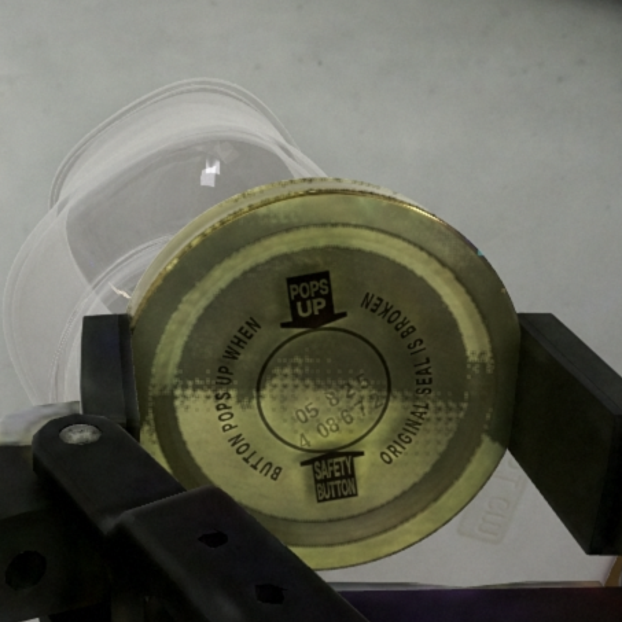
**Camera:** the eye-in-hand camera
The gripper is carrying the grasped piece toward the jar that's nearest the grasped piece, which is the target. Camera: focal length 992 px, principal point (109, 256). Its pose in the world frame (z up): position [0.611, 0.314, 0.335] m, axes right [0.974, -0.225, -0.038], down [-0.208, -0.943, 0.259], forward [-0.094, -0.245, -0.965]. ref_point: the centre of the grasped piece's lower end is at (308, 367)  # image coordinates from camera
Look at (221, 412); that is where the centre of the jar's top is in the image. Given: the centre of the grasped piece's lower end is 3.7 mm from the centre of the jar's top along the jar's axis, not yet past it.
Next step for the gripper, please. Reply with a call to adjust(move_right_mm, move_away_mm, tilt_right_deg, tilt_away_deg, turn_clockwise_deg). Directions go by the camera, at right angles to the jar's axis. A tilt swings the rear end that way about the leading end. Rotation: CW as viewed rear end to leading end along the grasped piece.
adjust(-16.5, 5.5, -3, -1, 0)
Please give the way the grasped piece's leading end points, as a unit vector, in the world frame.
[-0.05, 0.01, -1.00]
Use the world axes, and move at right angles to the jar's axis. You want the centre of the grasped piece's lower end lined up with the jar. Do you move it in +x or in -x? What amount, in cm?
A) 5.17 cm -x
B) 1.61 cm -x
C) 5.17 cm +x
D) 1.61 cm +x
B
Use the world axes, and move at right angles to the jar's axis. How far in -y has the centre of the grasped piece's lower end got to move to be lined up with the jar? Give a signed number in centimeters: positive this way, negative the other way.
+0.67
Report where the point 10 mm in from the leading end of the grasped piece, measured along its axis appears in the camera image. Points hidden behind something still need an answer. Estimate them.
(321, 390)
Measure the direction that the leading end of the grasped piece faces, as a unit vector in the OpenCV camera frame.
[-0.02, -0.26, 0.97]
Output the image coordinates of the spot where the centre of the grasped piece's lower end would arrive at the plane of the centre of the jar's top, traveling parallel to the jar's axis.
(304, 359)
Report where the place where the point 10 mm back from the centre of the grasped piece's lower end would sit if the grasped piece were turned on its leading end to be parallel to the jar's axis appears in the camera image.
(317, 390)
